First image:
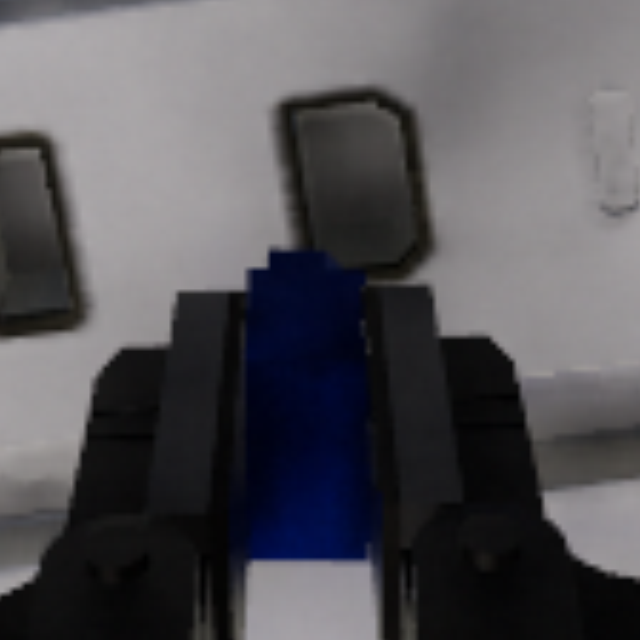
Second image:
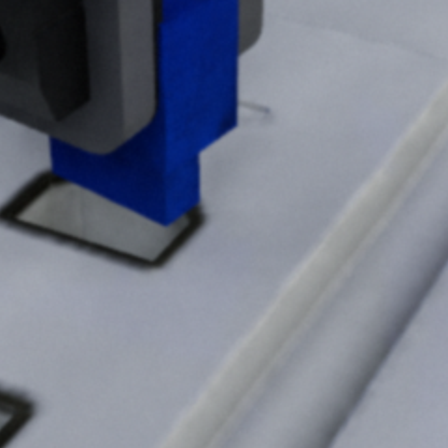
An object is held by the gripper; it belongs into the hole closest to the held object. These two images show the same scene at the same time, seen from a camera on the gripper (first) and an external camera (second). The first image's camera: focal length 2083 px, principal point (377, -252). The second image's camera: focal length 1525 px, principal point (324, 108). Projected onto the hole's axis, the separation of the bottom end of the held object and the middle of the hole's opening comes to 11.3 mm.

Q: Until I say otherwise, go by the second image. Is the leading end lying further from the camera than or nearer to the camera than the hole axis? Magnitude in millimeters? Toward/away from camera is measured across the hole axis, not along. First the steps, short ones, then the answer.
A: The second image: leading end at (131, 183), hole at (105, 211)
The first image: leading end at (303, 321), hole at (356, 189)
Let g be the gap along the axis, d the offset away from the second image's camera, and s the offset to the right in the second image
s ≈ 3.1 mm
In the second image it looks 2.9 mm out along the axis: 0.81 g + 0.59 d - 0.01 s = 2.9
In the first image it looks 13.0 mm out along the axis: 0.44 g - 0.55 d + 0.71 s = 13.0
Solving: g = 11.3 mm, d = -10.6 mm
So: nearer, 10.6 mm
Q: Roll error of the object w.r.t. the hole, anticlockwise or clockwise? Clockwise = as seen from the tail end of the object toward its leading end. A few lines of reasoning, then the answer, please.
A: Across its leading end, its midline runs from (75, 158) to (189, 209)
Matched to the hole, that would run from (67, 164) to (197, 203)
So it's rolled about 10° clockwise
So: clockwise
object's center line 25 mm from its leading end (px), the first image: (307, 459)
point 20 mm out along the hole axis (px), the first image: (362, 281)
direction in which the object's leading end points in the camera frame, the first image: [-0.05, -0.25, 0.97]
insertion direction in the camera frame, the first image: [-0.04, -0.25, 0.97]
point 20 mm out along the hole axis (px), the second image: (96, 69)
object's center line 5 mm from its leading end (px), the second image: (129, 145)
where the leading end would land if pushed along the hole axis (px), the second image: (135, 263)
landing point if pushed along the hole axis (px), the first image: (302, 267)
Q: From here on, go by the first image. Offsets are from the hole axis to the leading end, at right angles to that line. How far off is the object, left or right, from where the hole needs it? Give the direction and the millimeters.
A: 6.2 mm left
